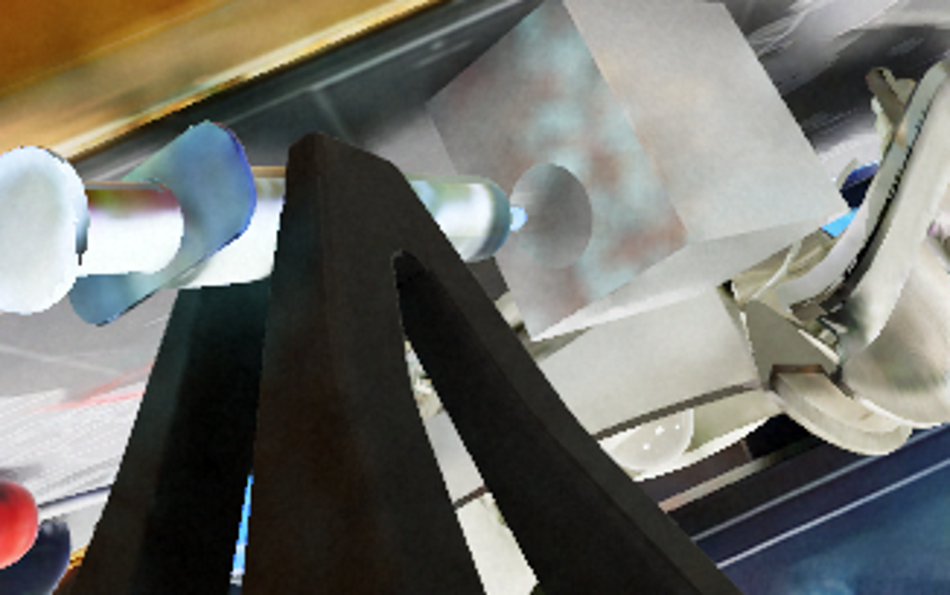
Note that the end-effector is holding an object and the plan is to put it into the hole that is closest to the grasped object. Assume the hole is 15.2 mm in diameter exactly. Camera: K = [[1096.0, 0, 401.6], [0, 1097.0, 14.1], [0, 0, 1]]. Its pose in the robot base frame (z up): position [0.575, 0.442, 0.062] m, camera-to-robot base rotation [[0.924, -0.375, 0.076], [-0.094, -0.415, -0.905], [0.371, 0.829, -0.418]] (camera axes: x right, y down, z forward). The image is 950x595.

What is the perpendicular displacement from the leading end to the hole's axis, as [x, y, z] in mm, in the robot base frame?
[1.0, 1.0, 1.1]
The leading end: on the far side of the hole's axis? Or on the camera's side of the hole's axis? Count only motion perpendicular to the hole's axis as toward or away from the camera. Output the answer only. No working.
far side
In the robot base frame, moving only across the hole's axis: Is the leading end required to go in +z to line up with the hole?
yes
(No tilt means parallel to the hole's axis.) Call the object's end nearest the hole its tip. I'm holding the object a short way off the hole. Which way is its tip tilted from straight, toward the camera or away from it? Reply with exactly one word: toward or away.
away
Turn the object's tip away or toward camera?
toward
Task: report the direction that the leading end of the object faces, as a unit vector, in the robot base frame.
[0.50, -0.86, -0.03]
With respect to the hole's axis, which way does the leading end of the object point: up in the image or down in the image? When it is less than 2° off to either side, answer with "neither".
down
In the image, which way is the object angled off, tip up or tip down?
Tip down
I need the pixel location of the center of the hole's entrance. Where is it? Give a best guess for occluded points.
(549, 215)
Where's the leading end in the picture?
(516, 216)
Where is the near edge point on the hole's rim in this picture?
(592, 209)
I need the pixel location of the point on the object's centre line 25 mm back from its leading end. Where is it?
(426, 218)
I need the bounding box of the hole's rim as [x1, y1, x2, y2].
[509, 163, 593, 268]
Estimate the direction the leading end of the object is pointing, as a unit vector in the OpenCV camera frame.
[0.54, 0.14, 0.83]
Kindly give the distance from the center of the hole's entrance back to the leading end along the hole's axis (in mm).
5.7
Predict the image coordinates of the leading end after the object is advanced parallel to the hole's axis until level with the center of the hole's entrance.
(540, 213)
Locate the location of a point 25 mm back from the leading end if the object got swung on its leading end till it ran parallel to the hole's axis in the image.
(392, 234)
